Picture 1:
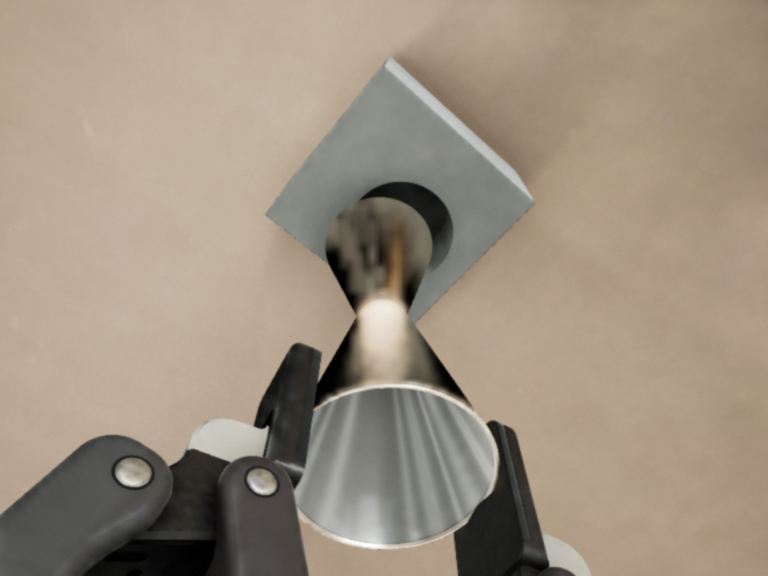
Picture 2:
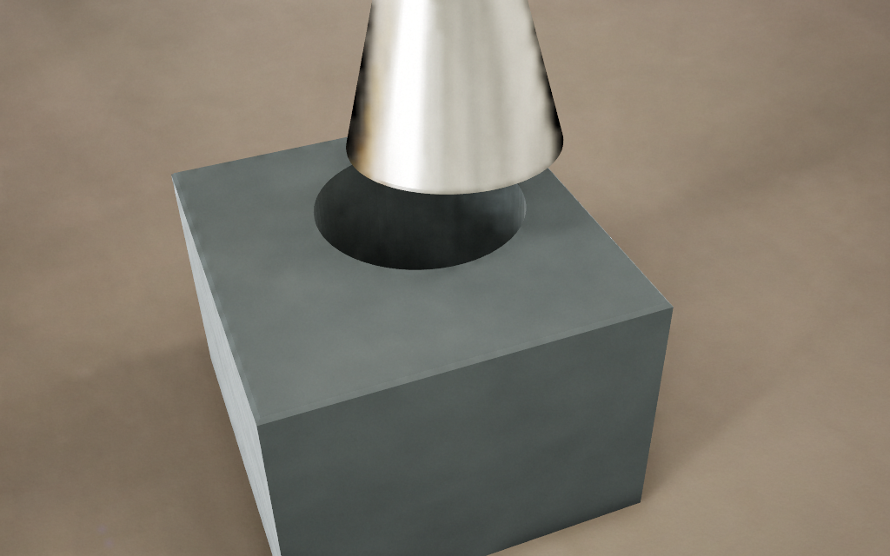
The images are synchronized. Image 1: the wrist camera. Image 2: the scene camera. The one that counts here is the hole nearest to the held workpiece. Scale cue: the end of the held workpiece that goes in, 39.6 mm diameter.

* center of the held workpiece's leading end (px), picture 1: (379, 247)
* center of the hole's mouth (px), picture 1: (400, 233)
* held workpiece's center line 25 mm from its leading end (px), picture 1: (380, 278)
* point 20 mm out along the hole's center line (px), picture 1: (399, 251)
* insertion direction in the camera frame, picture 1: [0.04, -0.41, 0.91]
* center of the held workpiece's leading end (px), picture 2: (454, 143)
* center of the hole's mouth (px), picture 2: (419, 204)
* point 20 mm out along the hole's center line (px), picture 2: (416, 114)
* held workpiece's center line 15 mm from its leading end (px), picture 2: (451, 65)
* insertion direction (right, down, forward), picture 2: [0.01, 0.78, 0.62]
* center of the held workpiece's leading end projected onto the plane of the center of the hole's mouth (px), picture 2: (455, 214)
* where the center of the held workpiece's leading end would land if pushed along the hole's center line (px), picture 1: (380, 233)
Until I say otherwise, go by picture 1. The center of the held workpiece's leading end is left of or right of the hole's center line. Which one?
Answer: left
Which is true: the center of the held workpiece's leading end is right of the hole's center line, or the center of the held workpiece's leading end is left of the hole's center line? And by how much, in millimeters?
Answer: 8 mm left
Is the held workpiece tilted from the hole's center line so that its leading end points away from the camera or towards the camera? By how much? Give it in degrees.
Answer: 4° towards
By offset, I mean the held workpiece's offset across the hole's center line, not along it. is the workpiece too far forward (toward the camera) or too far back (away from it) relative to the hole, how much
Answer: too far back, 1 mm
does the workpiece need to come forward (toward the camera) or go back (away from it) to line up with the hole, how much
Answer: forward, 1 mm
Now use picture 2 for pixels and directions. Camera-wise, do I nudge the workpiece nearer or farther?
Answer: farther
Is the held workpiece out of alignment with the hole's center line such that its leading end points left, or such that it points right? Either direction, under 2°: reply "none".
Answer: none
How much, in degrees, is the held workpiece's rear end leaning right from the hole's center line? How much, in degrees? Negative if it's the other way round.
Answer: -1
